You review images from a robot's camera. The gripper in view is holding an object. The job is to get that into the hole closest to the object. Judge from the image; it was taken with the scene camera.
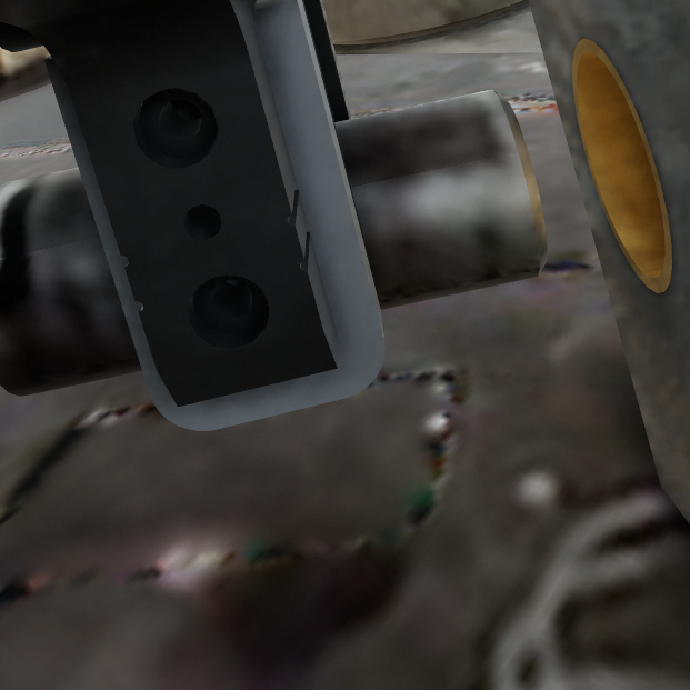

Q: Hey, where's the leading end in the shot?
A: [522, 178]
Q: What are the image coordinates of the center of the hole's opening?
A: [615, 161]
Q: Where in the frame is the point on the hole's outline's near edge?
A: [647, 154]
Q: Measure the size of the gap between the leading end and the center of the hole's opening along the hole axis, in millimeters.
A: 7.7
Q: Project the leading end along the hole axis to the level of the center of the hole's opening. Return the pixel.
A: [588, 162]
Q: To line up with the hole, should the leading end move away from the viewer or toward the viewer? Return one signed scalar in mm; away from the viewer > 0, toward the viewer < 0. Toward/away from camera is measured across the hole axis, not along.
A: -12.0
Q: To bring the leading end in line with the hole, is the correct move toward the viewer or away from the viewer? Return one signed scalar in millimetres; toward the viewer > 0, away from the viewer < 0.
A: 12.0
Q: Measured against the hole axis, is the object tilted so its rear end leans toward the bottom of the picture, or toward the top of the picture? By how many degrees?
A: 1 deg up
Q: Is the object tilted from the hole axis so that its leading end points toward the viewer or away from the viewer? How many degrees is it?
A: 0 deg
